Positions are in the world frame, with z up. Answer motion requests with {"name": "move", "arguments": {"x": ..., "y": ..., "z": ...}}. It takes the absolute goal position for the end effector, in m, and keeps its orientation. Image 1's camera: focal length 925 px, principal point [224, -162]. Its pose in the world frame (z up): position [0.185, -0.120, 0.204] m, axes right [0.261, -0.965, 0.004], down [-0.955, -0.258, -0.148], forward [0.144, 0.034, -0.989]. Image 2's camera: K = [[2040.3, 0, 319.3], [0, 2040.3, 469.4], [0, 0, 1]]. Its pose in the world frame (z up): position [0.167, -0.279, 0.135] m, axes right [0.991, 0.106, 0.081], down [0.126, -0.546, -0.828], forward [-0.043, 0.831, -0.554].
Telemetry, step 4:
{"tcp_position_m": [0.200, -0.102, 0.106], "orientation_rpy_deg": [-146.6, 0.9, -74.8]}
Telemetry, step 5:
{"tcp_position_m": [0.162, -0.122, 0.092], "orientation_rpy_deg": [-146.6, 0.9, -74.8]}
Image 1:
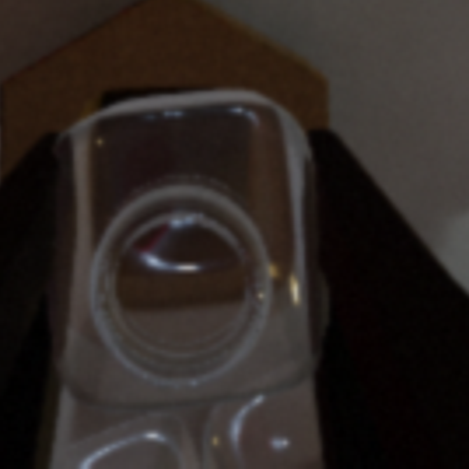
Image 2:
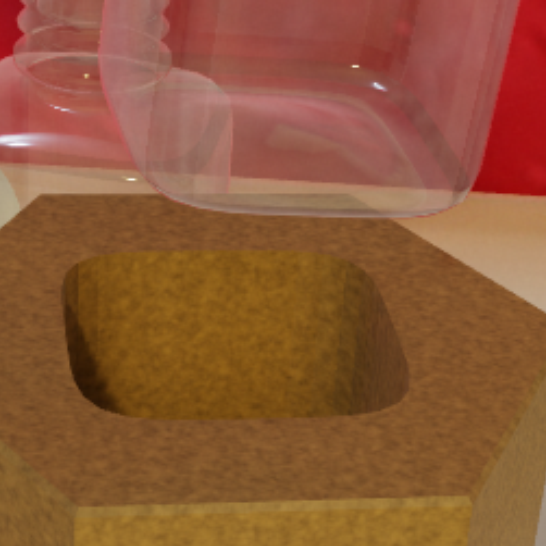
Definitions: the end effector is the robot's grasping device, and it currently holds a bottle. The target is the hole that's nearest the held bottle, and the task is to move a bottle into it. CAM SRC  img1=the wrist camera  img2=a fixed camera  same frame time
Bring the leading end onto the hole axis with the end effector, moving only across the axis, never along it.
{"name": "move", "arguments": {"x": 0.159, "y": -0.118, "z": 0.092}}
